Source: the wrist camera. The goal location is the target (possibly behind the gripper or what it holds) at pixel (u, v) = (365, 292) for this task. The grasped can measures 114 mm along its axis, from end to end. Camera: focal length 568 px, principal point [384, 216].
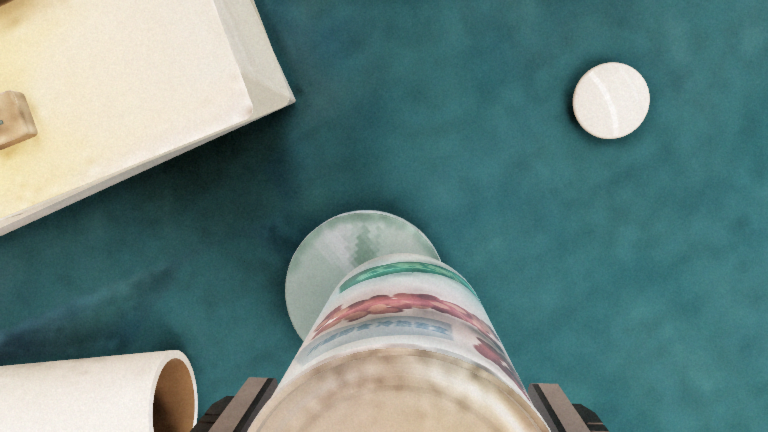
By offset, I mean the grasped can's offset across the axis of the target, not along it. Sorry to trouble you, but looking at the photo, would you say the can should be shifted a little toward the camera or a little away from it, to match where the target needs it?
toward
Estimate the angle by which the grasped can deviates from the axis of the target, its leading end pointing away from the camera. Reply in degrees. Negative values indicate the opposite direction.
1
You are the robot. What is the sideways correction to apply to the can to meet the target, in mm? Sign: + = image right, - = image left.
-17.3 mm
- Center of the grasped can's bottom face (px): [403, 335]
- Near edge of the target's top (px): [375, 211]
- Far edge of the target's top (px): [355, 371]
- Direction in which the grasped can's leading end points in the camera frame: [0.04, -0.09, 1.00]
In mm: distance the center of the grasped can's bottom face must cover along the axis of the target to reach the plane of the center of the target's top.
Hard to tell from nearly end-on: roughly 0 to 18 mm. A look from the side would help.
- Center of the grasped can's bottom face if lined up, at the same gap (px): [363, 299]
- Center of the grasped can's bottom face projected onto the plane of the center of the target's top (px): [403, 327]
